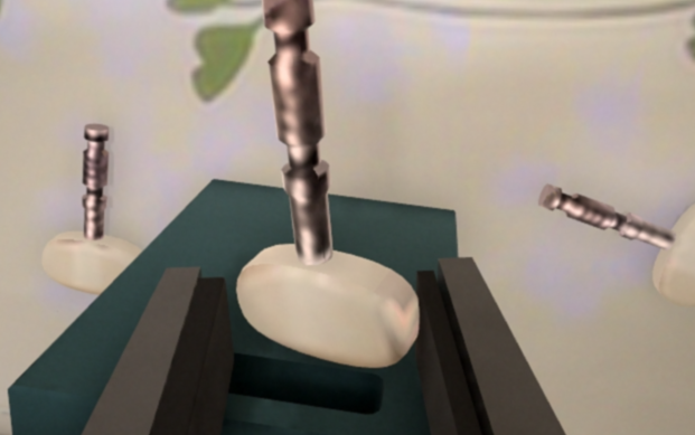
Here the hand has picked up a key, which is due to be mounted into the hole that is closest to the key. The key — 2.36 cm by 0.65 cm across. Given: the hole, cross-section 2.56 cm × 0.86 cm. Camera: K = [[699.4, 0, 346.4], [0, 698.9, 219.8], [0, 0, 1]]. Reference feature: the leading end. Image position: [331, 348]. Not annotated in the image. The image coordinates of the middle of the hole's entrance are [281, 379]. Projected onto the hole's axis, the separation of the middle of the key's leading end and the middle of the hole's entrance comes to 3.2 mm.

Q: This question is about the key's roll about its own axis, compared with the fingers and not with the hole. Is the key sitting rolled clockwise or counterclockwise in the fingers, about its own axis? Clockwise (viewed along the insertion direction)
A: Clockwise
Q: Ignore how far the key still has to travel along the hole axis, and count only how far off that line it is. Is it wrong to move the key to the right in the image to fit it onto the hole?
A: Yes
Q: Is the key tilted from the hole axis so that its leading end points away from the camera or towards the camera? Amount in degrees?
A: 7° away
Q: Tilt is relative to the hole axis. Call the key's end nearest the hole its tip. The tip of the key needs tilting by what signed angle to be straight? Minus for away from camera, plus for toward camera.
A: +7°
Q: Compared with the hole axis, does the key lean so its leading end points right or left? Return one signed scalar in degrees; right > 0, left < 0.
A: 10
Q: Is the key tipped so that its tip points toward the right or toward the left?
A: Its tip points toward the right.
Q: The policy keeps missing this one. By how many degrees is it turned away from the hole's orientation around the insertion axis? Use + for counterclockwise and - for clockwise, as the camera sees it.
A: -20°
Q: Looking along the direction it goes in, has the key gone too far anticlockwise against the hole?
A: No
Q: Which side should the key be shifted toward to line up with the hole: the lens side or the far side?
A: the lens side
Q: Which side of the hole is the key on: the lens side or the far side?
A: the far side
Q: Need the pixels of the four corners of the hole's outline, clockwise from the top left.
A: [193, 346], [385, 375], [380, 416], [169, 384]
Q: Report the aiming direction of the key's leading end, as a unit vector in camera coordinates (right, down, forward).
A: [0.08, 0.87, 0.48]
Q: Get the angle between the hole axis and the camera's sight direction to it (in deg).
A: 55
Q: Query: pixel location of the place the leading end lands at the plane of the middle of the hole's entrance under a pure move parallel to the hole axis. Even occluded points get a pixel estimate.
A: [329, 369]
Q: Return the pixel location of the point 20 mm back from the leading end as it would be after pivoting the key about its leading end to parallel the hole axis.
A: [346, 202]
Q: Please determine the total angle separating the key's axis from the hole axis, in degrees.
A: 12
